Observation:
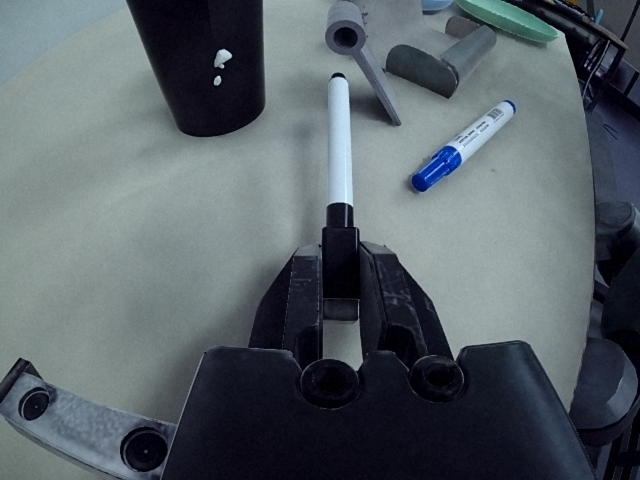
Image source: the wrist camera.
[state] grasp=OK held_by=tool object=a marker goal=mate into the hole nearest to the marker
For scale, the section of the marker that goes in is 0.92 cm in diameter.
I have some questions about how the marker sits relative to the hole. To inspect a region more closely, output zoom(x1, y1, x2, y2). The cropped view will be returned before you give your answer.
zoom(270, 0, 390, 120)
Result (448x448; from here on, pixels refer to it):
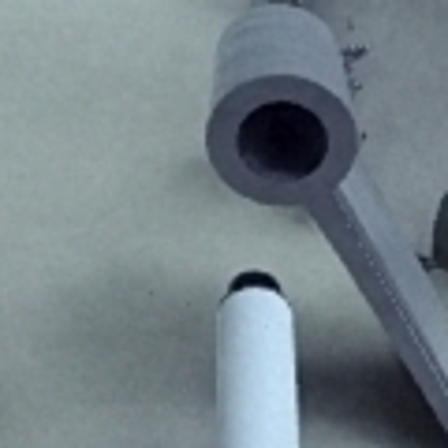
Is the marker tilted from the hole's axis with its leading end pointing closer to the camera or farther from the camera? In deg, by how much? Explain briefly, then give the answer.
If it were straight, the marker would be seen about 28° from end-on
It's seen about 38° from end-on
Its rear end leans 38 - 28 = 10° farther from the camera, so its leading end points closer to the camera
So: Closer, 10°
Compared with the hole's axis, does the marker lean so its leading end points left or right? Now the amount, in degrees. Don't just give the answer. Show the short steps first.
Leading end at [254, 290]
20 mm back along its center line: [256, 393]
If it were straight, that would be at [253, 368]
The difference has a component of 2.3 px right
At about 8.63 px/mm, that's 2.3 / 8.63 = 0.3 mm
Its rear end leans asin(0.3 / 20) = 1° that way, so its leading end points left
So: Left, 1°
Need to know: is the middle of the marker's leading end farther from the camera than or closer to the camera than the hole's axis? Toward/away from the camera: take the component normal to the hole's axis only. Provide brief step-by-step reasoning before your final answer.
Leading end at [254, 290], hole at [282, 142]
Gap along the axis ≈ 15.0 mm
Pushed straight in, it lands at [254, 242]
Its miss has a component of 99.7 px farther from the camera
Scale that way ≈ 6.47 px/mm
Offset = 99.7 / 6.47 = 15.4 mm
So: Farther
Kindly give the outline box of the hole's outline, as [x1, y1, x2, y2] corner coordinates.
[236, 101, 328, 181]
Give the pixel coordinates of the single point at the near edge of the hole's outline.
[281, 101]
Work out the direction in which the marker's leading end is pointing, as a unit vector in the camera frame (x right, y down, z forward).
[0.02, -0.93, 0.37]
